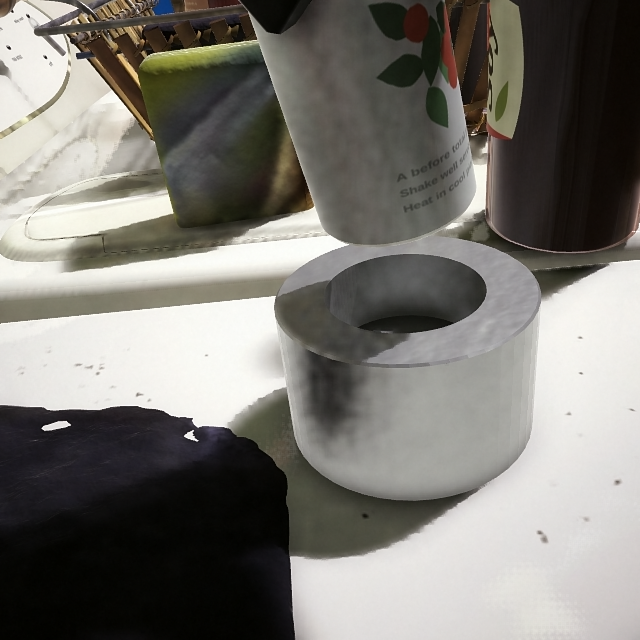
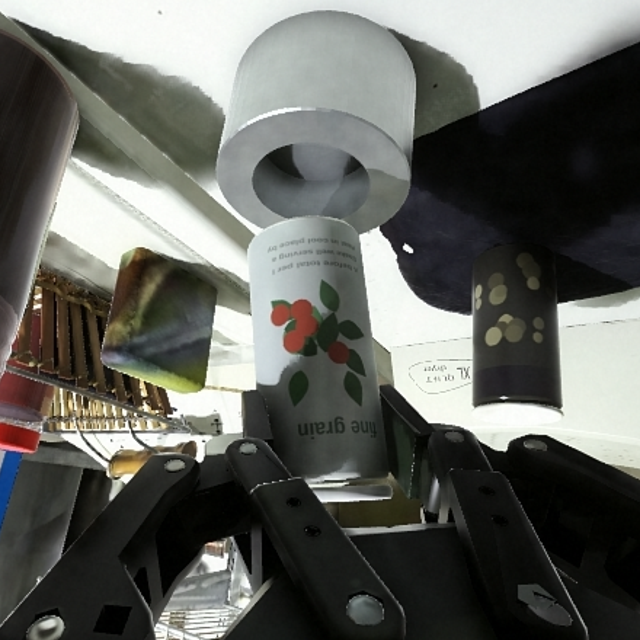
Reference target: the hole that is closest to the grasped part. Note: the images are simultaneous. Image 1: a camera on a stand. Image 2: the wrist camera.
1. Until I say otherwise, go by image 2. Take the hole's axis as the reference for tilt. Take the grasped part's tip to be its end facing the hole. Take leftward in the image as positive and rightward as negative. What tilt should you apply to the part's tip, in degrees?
-11.0°
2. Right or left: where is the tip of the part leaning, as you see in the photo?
left
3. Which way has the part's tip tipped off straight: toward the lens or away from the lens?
Toward the lens, by 4.5°.
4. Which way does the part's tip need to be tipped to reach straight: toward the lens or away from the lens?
Away from the lens, by 4.5°.
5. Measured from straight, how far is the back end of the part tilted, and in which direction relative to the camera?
4.5°, away from the camera
